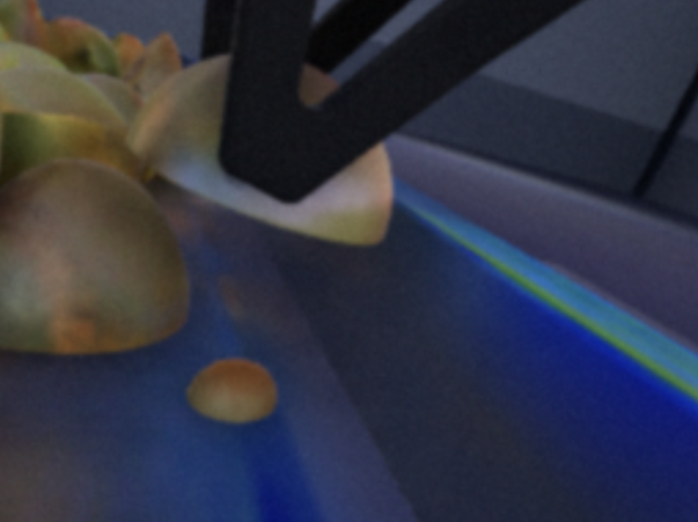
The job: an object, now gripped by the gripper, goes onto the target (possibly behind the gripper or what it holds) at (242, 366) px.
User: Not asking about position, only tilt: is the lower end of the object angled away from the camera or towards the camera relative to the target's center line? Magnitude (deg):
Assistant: 1° towards
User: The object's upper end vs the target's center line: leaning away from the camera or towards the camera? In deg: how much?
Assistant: 1° away
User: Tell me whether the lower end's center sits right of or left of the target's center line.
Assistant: left
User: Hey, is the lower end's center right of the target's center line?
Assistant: no
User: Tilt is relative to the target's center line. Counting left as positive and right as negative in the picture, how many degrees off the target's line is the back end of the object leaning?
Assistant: -5°
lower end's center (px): (254, 187)
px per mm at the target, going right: 4.4
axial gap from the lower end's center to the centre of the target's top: 40 mm
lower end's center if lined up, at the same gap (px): (295, 201)
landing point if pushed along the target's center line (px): (206, 350)
